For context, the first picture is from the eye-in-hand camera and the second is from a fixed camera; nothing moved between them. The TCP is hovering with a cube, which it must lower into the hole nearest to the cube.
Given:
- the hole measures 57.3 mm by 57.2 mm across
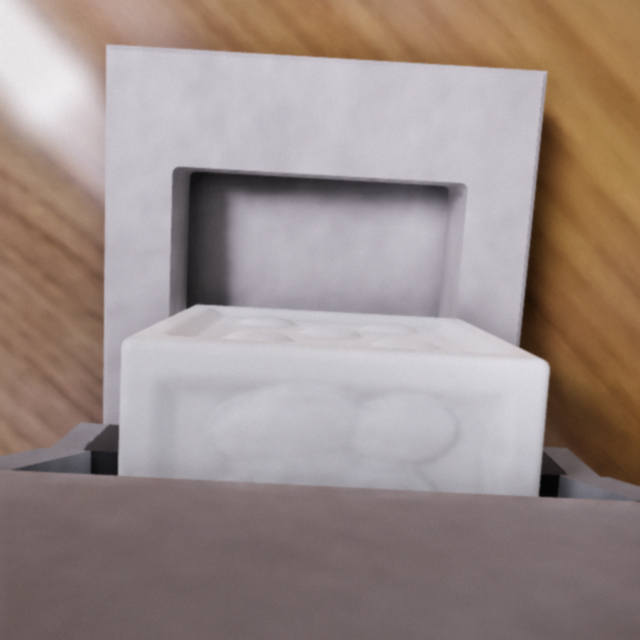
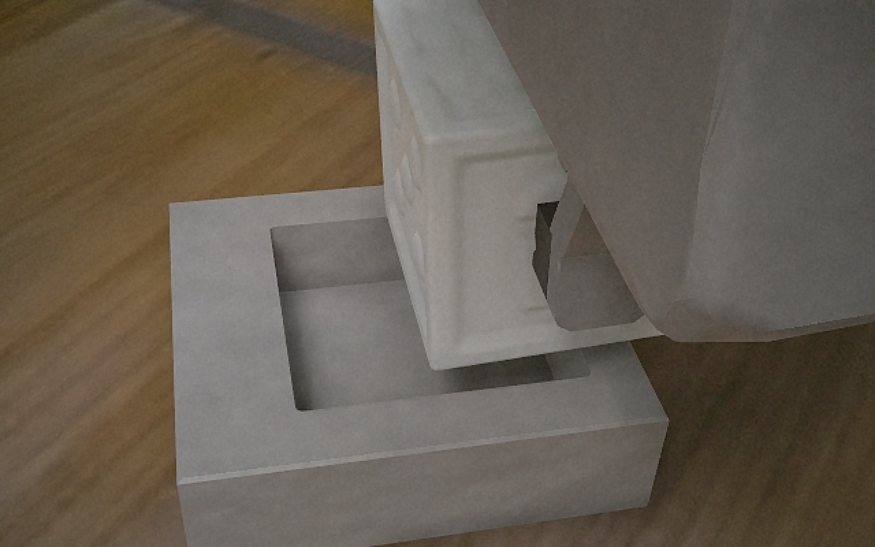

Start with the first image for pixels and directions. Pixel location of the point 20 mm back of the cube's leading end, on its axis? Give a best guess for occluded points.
x=321, y=475
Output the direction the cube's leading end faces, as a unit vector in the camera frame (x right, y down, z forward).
[-0.01, -0.10, 0.99]
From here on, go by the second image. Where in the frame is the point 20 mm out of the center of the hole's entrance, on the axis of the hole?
x=422, y=219
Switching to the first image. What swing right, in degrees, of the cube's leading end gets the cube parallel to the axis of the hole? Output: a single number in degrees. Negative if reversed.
0
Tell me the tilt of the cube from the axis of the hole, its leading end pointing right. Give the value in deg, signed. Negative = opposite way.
0
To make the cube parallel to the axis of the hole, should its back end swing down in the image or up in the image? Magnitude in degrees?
Down, 3°
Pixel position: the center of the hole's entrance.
x=312, y=321
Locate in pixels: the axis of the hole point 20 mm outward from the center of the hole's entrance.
x=312, y=339
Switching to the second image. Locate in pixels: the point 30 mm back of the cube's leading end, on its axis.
x=535, y=149
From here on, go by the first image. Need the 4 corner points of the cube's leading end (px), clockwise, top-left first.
x=192, y=303, x=463, y=318, x=443, y=577, x=182, y=564
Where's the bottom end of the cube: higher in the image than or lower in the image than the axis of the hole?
Lower
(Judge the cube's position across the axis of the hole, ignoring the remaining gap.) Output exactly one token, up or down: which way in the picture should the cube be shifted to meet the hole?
up
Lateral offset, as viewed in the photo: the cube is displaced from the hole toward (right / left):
Right
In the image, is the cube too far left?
No
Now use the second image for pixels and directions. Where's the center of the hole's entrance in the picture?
x=419, y=296
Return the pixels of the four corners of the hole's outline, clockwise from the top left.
x=269, y=227, x=516, y=205, x=592, y=376, x=295, y=412
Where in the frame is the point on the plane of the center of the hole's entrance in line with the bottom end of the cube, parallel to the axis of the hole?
x=528, y=275
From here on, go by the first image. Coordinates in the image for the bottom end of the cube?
x=320, y=443
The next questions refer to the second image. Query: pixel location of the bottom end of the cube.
x=529, y=267
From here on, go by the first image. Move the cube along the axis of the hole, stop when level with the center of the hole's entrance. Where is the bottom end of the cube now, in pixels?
x=320, y=439
